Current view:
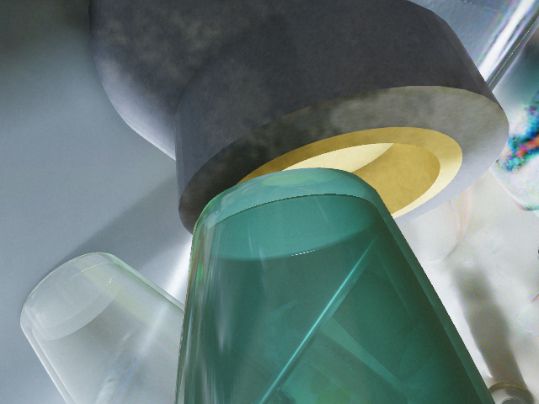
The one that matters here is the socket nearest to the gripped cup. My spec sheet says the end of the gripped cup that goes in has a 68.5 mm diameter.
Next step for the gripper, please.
Move the gripped cup 17.8 mm to the right and 7.7 mm further from the camera. Then slide it straight in.
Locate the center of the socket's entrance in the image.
(336, 203)
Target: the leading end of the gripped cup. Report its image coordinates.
(284, 210)
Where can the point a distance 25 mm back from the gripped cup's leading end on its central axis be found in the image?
(299, 285)
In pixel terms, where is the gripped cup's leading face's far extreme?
(295, 234)
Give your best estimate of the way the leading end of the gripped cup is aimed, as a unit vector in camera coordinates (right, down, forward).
[-0.17, -0.90, 0.41]
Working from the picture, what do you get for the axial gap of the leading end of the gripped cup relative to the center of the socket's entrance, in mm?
1.4 mm
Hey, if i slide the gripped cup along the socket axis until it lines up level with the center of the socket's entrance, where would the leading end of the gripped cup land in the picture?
(283, 207)
